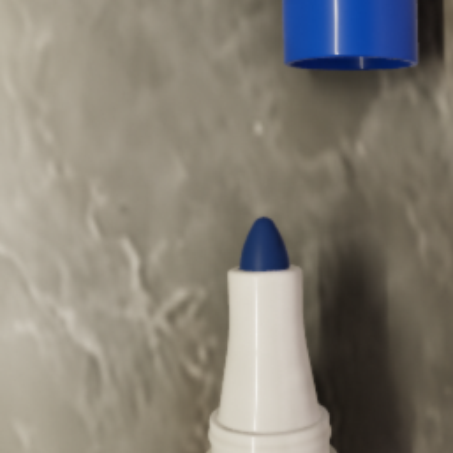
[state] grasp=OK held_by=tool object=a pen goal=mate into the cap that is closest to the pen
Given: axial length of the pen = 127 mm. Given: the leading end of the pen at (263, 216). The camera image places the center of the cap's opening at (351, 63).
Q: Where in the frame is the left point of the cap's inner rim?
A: (292, 64)

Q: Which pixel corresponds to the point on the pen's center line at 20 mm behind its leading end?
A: (269, 420)

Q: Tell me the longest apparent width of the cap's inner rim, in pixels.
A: 117 px

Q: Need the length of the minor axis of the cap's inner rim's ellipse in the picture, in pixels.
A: 12 px

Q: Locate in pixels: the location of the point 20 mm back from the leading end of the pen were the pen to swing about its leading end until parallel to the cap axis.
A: (272, 415)

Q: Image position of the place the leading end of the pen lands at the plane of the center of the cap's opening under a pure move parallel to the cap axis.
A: (257, 51)

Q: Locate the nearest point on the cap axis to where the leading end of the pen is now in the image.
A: (353, 202)

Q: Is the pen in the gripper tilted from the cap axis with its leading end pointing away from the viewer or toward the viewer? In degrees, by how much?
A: Away, 4°

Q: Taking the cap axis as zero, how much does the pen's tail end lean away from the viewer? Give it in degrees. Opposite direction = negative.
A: -4

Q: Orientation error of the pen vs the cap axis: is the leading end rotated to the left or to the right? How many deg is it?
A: Right, 1°

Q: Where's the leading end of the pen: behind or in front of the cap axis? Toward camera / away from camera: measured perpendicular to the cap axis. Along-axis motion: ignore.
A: In front

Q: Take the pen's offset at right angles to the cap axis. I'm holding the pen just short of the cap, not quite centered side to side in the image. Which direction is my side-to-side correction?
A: Rightward.

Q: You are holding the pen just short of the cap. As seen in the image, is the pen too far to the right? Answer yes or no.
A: No
